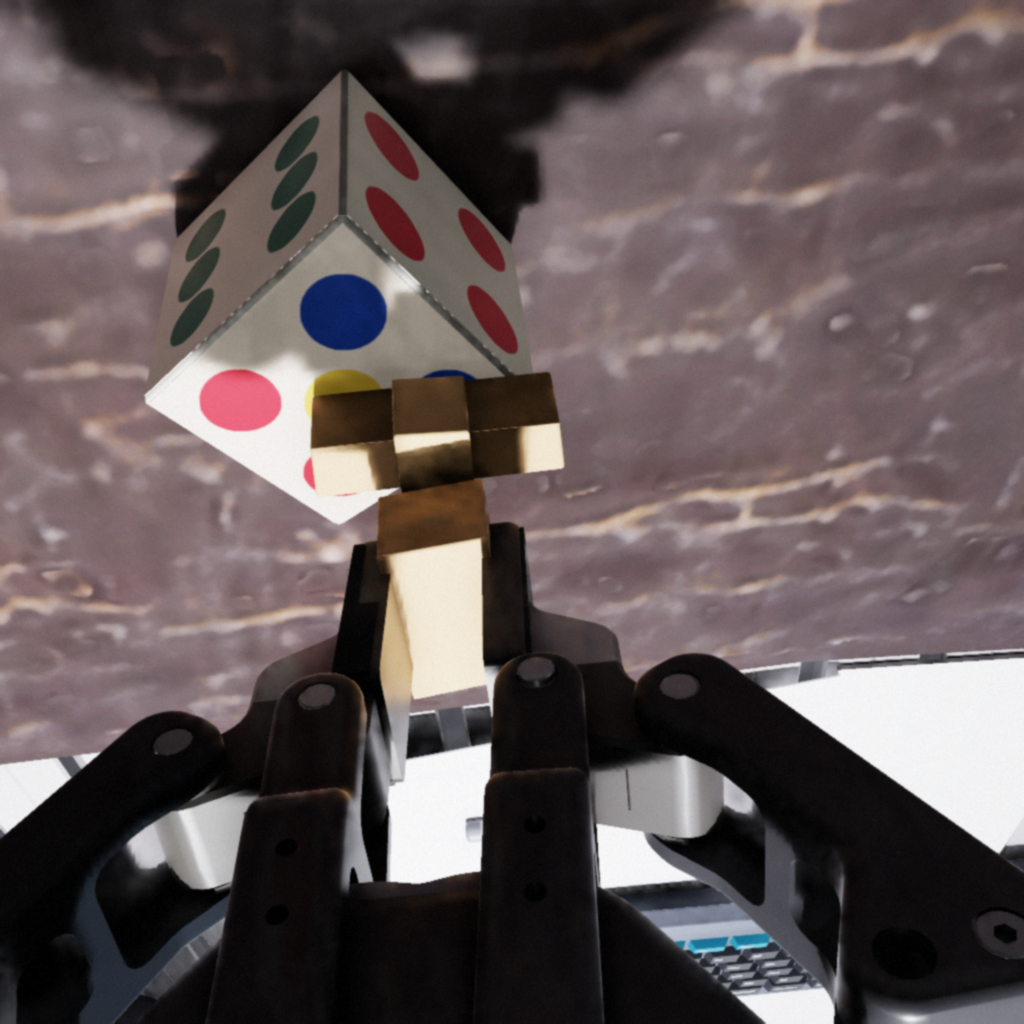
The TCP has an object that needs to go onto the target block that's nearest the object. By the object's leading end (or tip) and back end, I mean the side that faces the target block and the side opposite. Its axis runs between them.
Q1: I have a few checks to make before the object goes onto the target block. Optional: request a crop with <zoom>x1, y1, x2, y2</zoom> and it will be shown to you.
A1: <zoom>220, 310, 610, 700</zoom>
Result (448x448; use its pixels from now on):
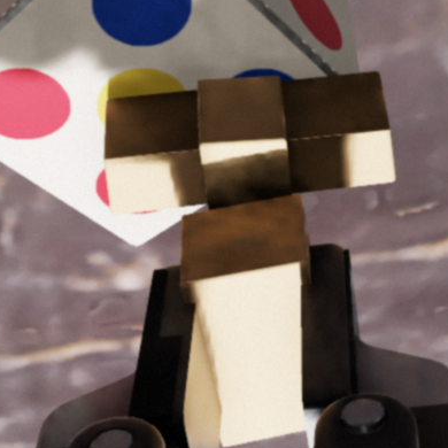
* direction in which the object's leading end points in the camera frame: [-0.08, -0.66, 0.74]
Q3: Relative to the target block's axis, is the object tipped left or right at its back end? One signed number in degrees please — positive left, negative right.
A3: +1
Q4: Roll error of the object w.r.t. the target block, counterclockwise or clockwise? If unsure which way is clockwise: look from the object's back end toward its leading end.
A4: counterclockwise
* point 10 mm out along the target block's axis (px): x=258, y=290
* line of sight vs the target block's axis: 47 degrees
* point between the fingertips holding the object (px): x=261, y=310
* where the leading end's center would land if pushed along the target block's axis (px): x=257, y=262
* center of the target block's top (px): x=255, y=241
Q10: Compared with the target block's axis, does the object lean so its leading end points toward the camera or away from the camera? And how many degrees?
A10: away, 5 degrees
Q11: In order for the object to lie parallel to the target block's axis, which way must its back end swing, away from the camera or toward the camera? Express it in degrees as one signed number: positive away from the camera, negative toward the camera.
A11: +5
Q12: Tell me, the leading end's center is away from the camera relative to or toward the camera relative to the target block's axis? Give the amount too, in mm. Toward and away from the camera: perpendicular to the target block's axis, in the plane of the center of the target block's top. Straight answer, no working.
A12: away, 5 mm
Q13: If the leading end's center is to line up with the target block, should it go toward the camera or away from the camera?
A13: toward
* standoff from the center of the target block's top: 6 mm
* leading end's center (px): x=259, y=290
